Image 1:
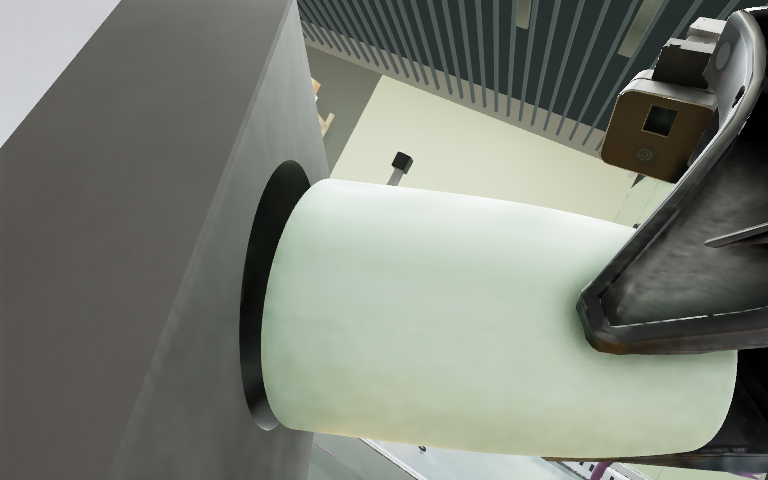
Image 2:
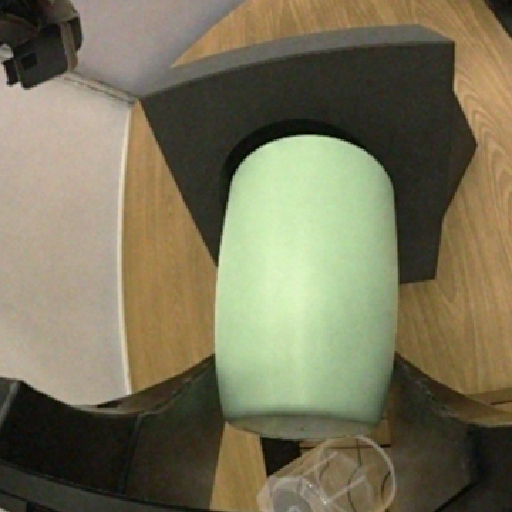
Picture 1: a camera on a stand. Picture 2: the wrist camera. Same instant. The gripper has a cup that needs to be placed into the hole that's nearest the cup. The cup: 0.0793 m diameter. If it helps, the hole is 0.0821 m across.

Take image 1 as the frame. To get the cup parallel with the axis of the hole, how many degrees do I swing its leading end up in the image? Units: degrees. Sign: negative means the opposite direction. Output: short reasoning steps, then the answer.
Leading end at (322, 298)
50 mm back along its center line: (477, 318)
If it were straight, that would be at (475, 306)
The difference has a component of 10.5 px down in the image
At about 3.24 px/mm, that's 10.5 / 3.24 = 3.2 mm
Its rear end leans asin(3.2 / 50) = 4° that way, so its leading end points up in the image
Answer: -4
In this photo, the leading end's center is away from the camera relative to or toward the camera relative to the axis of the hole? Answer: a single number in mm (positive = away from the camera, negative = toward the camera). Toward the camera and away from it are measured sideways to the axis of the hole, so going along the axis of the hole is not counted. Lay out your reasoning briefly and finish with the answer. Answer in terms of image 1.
Image 1: leading end at (322, 298), hole at (290, 289)
Image 2: leading end at (311, 203), hole at (298, 194)
Let g be the gap along the axis, d the offset away from image 1's camera, and s the offset downward in image 1
s ≈ 2.5 mm
In image 1 it looks 10.5 mm out along the axis: 0.96 g + 0.27 d = 10.5
In image 2 it looks 5.7 mm across the axis (right is positive): 0.84 d + 0.54 s = 5.7
Solving: g = 9.5 mm, d = 5.2 mm
Answer: 5.2
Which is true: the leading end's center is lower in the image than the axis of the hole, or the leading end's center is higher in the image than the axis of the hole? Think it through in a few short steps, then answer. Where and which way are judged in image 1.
Leading end at (322, 298), hole at (290, 289)
Gap along the axis ≈ 9.5 mm
Pushed straight in, it lands at (294, 297)
Its miss has a component of 7.7 px down in the image
Scale that way ≈ 3.1 px/mm
Offset = 7.7 / 3.1 = 2.5 mm
Answer: lower
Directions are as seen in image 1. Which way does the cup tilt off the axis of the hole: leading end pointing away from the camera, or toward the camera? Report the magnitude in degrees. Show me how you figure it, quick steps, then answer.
If it were straight, the cup would be seen about 79° from end-on
It's seen about 69° from end-on
Its rear end leans 79 - 69 = 10° toward the camera, so its leading end points away from the camera
Answer: away, 10 degrees
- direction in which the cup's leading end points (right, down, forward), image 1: [-0.97, -0.08, 0.23]
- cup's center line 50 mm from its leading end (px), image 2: (306, 291)
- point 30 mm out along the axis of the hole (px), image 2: (301, 232)
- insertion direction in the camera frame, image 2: [-0.10, -0.79, 0.60]
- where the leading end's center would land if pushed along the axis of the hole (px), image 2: (310, 192)
